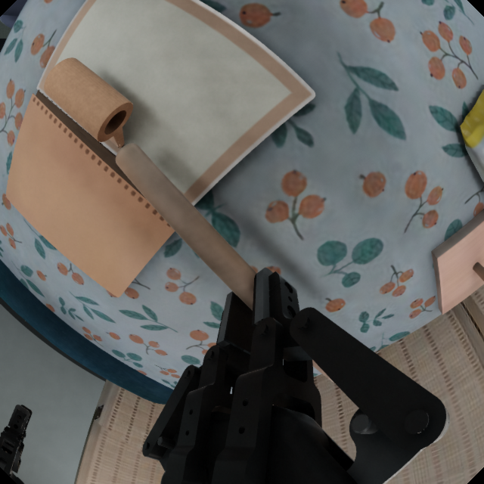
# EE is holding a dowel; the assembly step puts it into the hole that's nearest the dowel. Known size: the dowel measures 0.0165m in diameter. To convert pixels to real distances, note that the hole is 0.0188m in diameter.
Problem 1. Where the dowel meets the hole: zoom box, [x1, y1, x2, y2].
[70, 70, 270, 270]
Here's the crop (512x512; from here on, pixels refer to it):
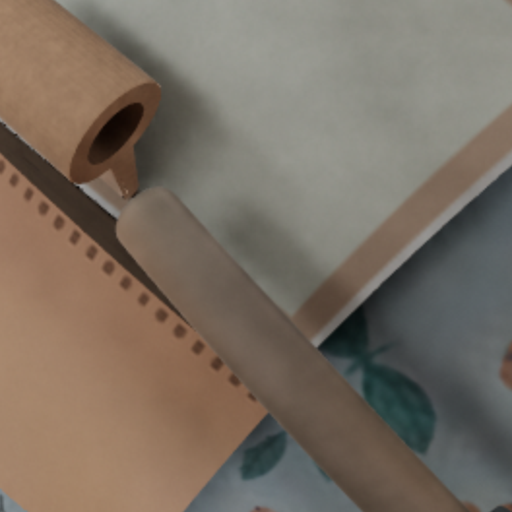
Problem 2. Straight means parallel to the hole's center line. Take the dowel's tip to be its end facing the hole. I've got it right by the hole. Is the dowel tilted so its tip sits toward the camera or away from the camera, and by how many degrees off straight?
Tip away from the camera, 15°
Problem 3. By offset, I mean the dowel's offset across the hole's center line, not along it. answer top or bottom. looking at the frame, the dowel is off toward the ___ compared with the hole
bottom
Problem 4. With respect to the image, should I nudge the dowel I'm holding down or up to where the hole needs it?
up
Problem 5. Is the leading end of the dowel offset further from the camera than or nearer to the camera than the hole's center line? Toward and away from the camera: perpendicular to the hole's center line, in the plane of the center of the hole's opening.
Nearer
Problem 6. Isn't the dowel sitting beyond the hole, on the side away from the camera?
No
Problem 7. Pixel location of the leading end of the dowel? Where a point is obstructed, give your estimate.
(137, 205)
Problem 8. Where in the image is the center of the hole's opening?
(116, 133)
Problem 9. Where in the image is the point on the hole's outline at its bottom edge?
(90, 163)
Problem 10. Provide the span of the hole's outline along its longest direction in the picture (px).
79 px
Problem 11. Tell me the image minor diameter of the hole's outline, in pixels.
28 px
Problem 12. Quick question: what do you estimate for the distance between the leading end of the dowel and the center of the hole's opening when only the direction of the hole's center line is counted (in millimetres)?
18.6 mm
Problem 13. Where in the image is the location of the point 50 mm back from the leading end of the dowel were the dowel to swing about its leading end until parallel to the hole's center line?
(294, 341)
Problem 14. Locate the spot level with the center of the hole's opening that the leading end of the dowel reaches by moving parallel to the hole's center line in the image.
(84, 160)
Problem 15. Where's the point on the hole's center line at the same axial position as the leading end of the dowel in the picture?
(167, 178)
